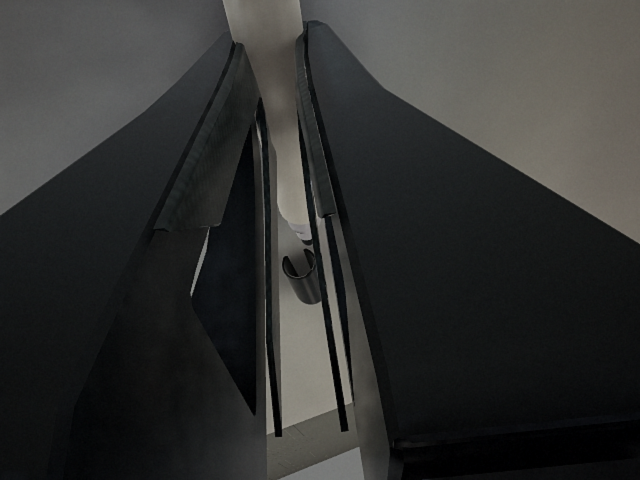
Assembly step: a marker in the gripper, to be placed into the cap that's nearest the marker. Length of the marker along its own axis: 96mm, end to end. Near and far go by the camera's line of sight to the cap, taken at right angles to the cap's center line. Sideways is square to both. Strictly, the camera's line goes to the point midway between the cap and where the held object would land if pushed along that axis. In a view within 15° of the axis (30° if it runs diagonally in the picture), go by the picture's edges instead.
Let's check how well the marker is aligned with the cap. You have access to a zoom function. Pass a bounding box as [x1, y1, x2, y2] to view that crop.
[250, 170, 400, 320]
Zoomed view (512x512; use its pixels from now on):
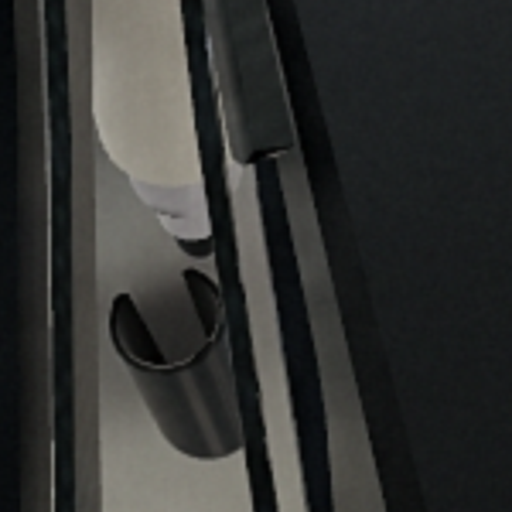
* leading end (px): (202, 253)
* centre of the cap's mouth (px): (166, 315)
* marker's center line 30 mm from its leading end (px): (161, 42)
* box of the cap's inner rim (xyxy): [116, 269, 216, 363]
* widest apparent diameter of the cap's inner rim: 104 px
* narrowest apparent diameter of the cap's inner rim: 91 px
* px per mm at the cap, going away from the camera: 10.2
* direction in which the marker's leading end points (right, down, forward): [0.07, 0.46, 0.88]
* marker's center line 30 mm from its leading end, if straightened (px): (117, 44)
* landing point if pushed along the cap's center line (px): (235, 332)
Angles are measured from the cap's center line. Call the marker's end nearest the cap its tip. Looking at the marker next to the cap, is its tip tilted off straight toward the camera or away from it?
Its tip is tilted off away from the camera.
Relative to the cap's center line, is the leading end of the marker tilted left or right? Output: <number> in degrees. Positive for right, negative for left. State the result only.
-5
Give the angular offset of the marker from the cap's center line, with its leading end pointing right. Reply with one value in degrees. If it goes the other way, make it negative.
-5
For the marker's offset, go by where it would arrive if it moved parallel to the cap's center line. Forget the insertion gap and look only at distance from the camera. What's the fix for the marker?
Move it away from the camera.
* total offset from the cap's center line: 6.4 mm
